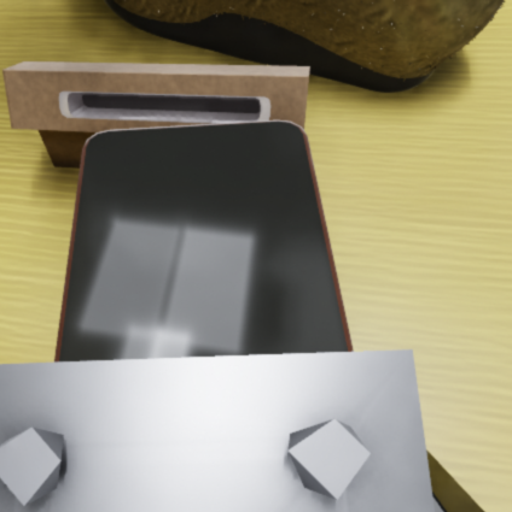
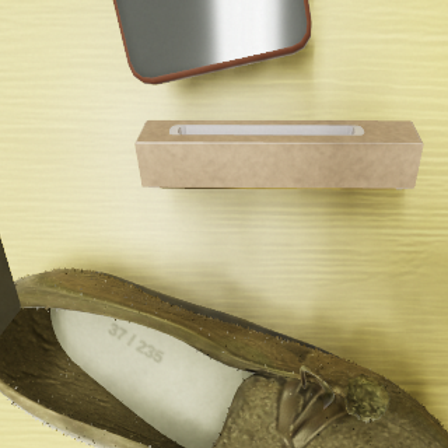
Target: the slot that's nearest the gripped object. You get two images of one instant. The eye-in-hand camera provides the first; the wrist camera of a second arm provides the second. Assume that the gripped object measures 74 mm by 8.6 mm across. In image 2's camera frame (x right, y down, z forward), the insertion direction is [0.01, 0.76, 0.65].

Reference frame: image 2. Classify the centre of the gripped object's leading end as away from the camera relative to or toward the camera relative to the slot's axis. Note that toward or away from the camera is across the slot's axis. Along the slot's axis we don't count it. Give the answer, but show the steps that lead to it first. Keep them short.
Image 2: leading end at (223,69), slot at (266,130)
Image 1: leading end at (193,132), slot at (160,107)
Let g be the gap along the axis, d the offset away from image 2's camera, and s the offset to the right in image 2
s ≈ -17.0 mm
In image 2 it looks 22.9 mm out along the axis: 0.92 g + 0.38 d + 0.02 s = 22.9
In image 1 it looks 13.3 mm across the axis (right is positive): 0.76 d - 0.66 s = 13.3
Solving: g = 24.1 mm, d = 2.7 mm
=> Away

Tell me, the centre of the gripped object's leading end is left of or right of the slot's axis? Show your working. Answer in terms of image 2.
Leading end at (223,69), slot at (266,130)
Gap along the axis ≈ 23.8 mm
Pushed straight in, it lands at (226,128)
Its miss has a component of 39.9 px left
Scale that way ≈ 2.35 px/mm
Offset = 39.9 / 2.35 = 17.0 mm
=> Left

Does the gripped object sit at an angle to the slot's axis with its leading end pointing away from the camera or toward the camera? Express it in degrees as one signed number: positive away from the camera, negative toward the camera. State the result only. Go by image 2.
-26

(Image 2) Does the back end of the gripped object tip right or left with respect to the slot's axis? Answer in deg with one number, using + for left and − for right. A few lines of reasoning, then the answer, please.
Leading end at (223,69)
10 mm back along its center line: (218,42)
If it were straight, that would be at (221,42)
The difference has a component of 4.4 px left
At about 2.57 px/mm, that's 4.4 / 2.57 = 1.7 mm
Its back end leans asin(1.7 / 10) = 10° that way, so its leading end points right
=> 10

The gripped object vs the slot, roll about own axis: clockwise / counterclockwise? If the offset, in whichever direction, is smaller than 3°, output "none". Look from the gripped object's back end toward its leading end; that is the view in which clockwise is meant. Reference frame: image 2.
none

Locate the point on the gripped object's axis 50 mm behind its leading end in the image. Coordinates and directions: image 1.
(197,248)

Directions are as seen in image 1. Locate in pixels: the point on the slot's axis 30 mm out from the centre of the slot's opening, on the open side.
(139,129)

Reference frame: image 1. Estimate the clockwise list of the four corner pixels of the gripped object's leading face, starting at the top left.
(95,128), (292,117), (290,135), (99,146)

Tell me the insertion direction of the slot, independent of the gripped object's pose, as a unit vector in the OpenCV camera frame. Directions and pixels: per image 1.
[0.22, -0.47, 0.86]

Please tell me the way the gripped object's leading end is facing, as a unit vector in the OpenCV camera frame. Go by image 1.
[0.00, -0.80, 0.59]

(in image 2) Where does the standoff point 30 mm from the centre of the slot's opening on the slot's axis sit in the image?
(266,54)

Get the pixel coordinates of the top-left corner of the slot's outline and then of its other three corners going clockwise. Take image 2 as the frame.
(179,125), (353,125), (356,134), (176,134)

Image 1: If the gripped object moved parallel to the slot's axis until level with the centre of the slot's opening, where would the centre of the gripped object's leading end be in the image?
(205,114)
